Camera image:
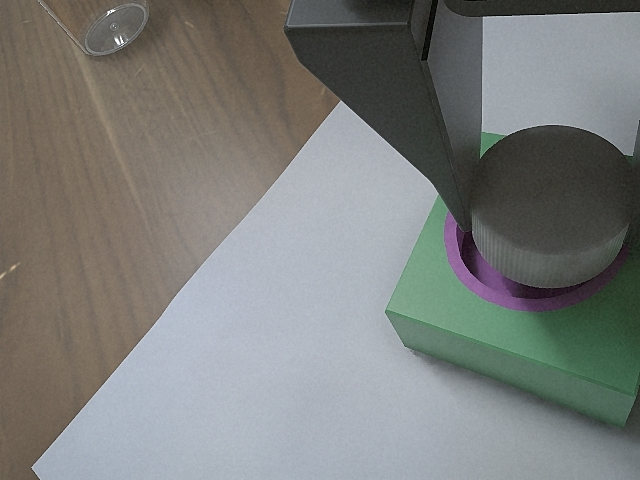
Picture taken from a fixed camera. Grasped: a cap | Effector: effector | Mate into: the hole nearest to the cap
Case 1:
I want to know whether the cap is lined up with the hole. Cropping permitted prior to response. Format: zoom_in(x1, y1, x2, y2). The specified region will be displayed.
zoom_in(310, 80, 640, 410)
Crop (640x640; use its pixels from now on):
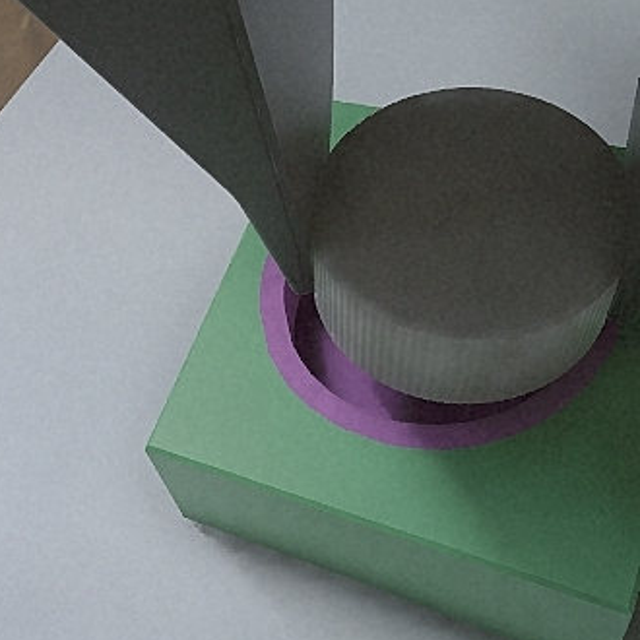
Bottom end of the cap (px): [461, 284]
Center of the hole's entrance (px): [433, 288]
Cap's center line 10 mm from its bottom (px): [468, 244]
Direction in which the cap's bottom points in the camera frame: [0.25, 0.49, 0.84]
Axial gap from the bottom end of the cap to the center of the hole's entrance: 1.7 mm
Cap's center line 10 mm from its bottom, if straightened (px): [461, 243]
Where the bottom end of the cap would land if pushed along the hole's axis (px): [461, 290]

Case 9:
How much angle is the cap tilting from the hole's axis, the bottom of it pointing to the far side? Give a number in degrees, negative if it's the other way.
0.6

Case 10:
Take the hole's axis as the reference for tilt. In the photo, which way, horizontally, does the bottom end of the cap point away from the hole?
Left

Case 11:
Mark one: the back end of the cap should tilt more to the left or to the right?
left

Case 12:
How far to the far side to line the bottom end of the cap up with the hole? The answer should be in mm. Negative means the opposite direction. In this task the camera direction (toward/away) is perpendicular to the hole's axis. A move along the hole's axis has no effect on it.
0.6

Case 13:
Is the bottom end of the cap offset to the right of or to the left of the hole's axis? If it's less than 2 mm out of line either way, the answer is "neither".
Right

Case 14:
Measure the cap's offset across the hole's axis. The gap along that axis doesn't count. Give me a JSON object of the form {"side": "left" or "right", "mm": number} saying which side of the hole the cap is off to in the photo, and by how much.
{"side": "right", "mm": 3.6}
